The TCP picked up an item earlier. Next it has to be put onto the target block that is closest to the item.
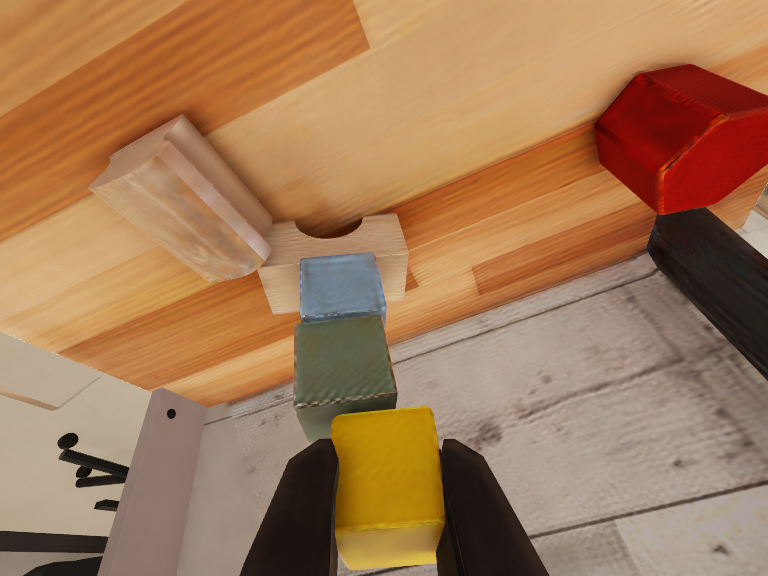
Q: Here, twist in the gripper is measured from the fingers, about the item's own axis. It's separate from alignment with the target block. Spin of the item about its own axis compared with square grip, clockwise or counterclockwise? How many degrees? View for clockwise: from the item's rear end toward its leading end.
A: 8.3 degrees counterclockwise

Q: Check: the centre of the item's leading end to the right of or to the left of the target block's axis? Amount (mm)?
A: 11.1 mm right

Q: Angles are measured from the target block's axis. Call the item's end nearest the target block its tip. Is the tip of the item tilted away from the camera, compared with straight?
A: Yes

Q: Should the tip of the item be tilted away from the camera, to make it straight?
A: No

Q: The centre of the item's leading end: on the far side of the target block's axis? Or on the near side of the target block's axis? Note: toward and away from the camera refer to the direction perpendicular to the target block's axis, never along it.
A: Far side

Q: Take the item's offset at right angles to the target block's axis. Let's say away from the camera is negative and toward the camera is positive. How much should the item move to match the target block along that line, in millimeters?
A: +1.7 mm

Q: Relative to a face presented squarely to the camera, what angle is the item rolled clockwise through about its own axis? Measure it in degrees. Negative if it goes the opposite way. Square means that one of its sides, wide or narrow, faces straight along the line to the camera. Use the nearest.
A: -4.8

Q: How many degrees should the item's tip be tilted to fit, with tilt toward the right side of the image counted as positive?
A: -6.8°

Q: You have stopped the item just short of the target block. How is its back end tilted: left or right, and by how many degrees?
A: Left, 6.8°

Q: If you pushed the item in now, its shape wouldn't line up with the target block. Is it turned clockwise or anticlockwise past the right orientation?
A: It's turned anticlockwise past it.

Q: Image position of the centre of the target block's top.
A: (349, 420)

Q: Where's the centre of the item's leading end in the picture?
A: (387, 435)

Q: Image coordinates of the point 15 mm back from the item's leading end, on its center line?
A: (389, 487)

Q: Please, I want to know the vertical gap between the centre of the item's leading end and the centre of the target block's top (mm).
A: 5.9

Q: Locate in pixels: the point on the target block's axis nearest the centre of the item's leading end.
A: (350, 439)

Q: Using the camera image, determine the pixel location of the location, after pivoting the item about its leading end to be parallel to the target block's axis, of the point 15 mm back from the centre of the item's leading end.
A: (395, 489)

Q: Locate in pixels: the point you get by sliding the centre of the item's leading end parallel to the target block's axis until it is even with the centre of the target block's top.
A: (384, 417)
